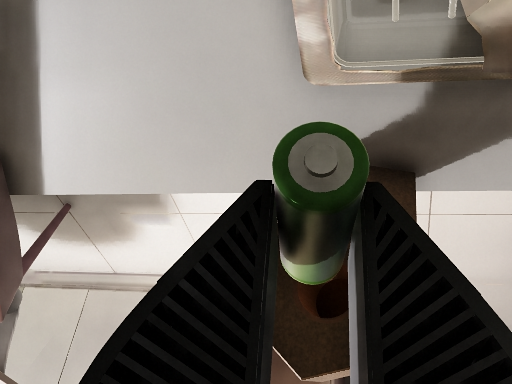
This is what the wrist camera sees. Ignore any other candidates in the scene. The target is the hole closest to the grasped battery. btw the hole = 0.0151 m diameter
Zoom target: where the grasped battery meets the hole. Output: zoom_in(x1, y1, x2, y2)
zoom_in(170, 160, 390, 380)
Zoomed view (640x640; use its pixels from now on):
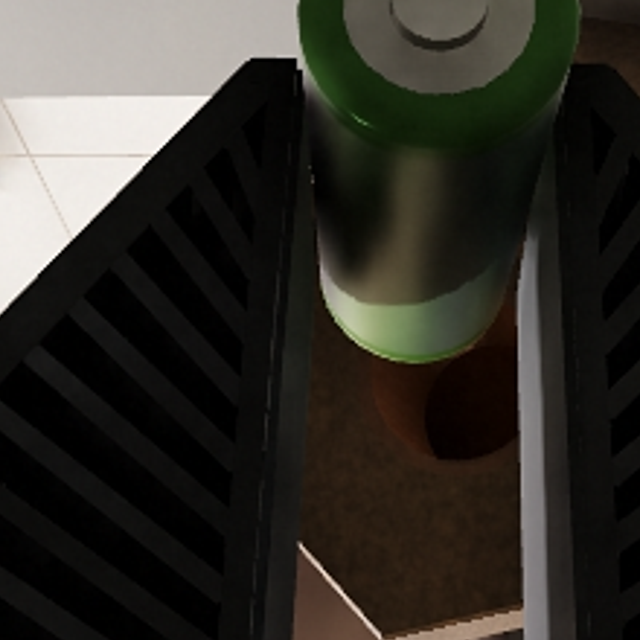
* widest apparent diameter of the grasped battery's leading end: 187 px
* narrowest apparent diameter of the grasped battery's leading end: 178 px
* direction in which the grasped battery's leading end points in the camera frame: [0.06, 0.37, 0.93]
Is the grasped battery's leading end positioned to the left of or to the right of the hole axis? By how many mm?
0.4 mm right
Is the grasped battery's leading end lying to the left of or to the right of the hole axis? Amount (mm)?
0.4 mm right
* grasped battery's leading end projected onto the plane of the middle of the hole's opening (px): [459, 331]
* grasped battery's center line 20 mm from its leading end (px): [421, 191]
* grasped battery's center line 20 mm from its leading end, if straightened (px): [361, 210]
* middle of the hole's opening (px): [455, 372]
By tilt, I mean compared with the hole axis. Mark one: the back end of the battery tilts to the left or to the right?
right
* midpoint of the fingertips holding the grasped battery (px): [421, 198]
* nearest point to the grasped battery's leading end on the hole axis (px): [409, 322]
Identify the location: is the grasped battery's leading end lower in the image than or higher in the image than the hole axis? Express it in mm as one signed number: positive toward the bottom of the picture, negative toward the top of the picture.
-3.7
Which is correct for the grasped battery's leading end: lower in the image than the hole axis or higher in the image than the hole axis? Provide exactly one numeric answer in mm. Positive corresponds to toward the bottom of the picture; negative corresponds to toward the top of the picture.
-3.7
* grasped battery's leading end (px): [413, 274]
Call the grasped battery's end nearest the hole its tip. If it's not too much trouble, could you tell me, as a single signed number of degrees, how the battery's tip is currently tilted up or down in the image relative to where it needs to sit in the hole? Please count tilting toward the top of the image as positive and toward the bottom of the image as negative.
-3.3°
